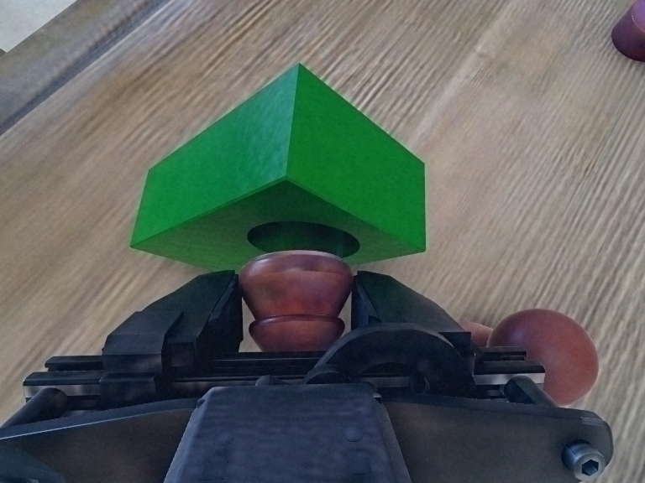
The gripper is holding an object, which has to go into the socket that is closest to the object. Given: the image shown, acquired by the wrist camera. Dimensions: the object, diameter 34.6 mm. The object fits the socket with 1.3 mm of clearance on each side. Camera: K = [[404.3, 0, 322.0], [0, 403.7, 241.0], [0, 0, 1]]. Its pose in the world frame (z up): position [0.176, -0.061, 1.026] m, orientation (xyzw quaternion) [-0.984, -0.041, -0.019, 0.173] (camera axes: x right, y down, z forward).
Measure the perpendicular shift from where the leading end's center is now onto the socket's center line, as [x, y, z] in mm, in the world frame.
[1.5, 0.0, -7.5]

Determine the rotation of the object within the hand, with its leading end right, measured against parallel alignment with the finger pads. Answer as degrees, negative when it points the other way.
-1

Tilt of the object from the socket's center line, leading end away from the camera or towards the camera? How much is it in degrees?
0°

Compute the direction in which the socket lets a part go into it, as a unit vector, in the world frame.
[0.00, 1.00, 0.00]

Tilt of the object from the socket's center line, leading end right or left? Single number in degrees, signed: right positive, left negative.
-7

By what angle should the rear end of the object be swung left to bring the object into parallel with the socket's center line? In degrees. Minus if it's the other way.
7

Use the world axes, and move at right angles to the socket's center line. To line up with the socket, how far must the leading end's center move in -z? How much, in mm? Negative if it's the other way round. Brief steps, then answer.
Move right ≈ 1.8 mm, along [1.00, 0.00, -0.03]
Move away from the camera ≈ 7.4 mm, along [-0.03, 0.00, -1.00]
z: 1.8 × -0.03 + 7.4 × -1.0 = -7.5 mm
Answer: 7.5

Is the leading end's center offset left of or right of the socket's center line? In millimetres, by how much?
Left, 1.8 mm

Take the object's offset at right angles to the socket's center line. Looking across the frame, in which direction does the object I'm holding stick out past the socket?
To the left.

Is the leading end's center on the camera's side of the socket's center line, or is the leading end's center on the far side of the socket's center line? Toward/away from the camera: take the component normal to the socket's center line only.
Camera's side

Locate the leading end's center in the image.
[295, 264]

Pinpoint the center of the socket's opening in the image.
[303, 243]

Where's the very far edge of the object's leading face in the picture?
[295, 276]

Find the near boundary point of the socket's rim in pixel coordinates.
[306, 222]

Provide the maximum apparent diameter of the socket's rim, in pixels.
114 px

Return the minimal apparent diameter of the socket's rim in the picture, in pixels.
38 px

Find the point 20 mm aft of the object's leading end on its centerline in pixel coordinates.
[297, 331]

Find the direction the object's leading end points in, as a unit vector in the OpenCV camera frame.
[-0.04, -0.94, 0.33]

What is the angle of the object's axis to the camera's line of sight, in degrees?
74°

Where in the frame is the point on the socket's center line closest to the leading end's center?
[300, 271]

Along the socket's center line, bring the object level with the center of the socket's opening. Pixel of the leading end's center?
[298, 235]

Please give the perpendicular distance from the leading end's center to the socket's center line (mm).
7.6 mm
